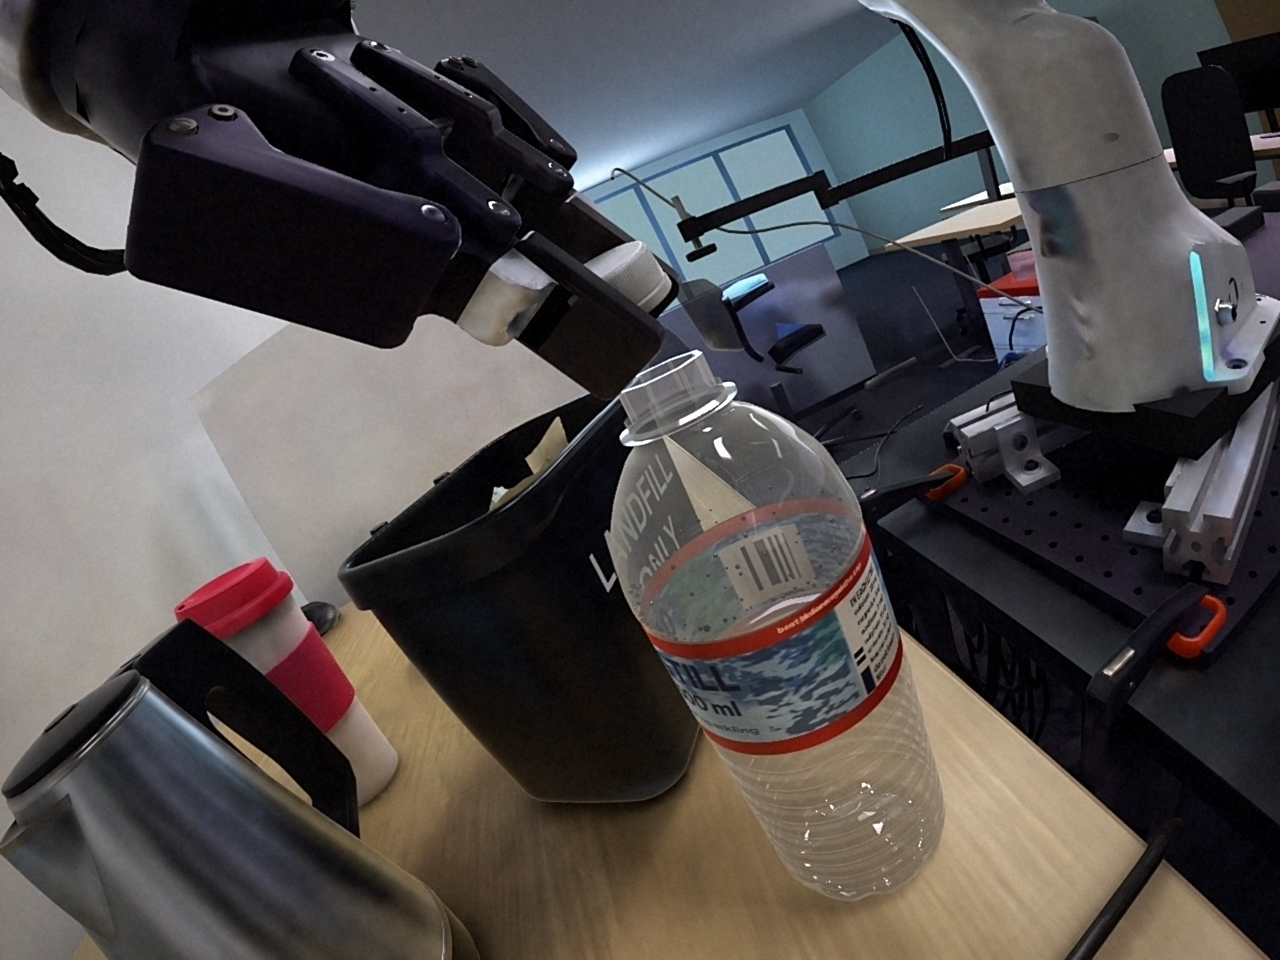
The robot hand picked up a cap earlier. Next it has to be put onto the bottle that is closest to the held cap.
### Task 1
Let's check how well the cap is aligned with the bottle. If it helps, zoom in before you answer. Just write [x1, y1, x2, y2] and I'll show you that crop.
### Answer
[530, 250, 750, 470]
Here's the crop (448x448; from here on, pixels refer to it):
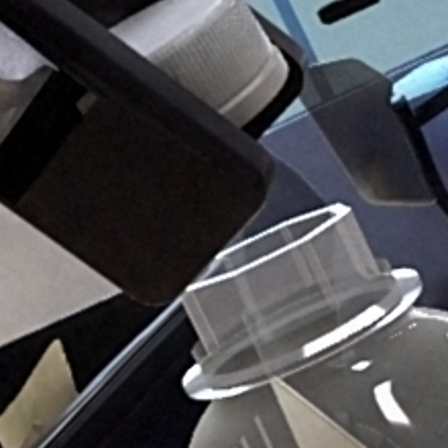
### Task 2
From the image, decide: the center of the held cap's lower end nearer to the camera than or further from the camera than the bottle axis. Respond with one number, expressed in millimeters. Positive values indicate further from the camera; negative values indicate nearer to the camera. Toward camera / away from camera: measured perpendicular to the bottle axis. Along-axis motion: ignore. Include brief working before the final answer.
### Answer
Lower end at (181, 125), bottle at (260, 246)
Gap along the axis ≈ 16.6 mm
Pushed straight on, it lands at (243, 249)
Its miss has a component of 5.3 px further from the camera
Scale that way ≈ 1.1 px/mm
Offset = 5.3 / 1.1 = 4.8 mm
Answer: 4.8
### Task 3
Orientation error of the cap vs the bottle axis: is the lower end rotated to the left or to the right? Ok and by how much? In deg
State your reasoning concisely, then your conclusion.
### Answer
Lower end at (181, 125)
10 mm back along its center line: (138, 55)
If it were straight, that would be at (144, 50)
The difference has a component of 7.1 px to the left
At about 8.58 px/mm, that's 7.1 / 8.58 = 0.8 mm
Its back end leans asin(0.8 / 10) = 5° that way, so its lower end points to the right
Answer: right, 5°
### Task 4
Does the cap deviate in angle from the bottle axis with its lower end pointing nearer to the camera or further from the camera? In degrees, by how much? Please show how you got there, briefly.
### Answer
If it were straight, the cap would be seen about 89° from end-on
It's seen about 74° from end-on
Its back end leans 89 - 74 = 15° nearer to the camera, so its lower end points further from the camera
Answer: further, 15°
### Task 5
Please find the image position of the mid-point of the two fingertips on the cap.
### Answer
(247, 178)
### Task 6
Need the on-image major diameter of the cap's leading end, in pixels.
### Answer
242 px
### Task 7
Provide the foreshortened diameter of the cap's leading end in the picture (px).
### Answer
65 px
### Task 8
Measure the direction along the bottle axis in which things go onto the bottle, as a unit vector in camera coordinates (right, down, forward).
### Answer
[0.44, 0.86, 0.28]
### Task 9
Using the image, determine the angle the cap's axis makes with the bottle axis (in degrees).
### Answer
16°
